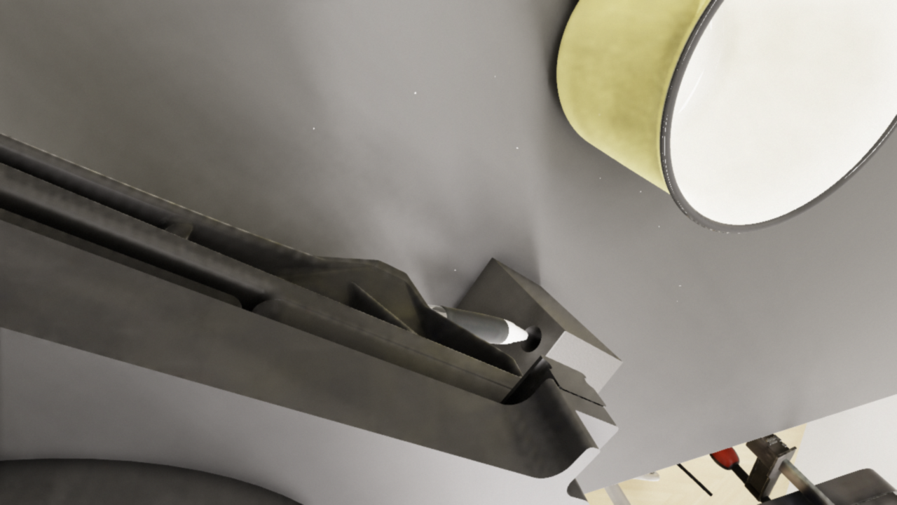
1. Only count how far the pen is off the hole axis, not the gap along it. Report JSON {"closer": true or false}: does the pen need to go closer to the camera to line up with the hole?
{"closer": true}
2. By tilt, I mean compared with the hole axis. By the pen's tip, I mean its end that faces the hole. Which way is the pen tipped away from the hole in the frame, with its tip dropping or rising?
rising
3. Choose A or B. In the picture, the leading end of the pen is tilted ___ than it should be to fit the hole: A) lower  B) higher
B
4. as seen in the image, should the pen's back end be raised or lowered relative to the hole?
it should be raised.
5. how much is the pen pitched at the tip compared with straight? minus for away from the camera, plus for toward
-14°
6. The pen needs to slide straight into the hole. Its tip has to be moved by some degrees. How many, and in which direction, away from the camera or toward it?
14 degrees, toward the camera.
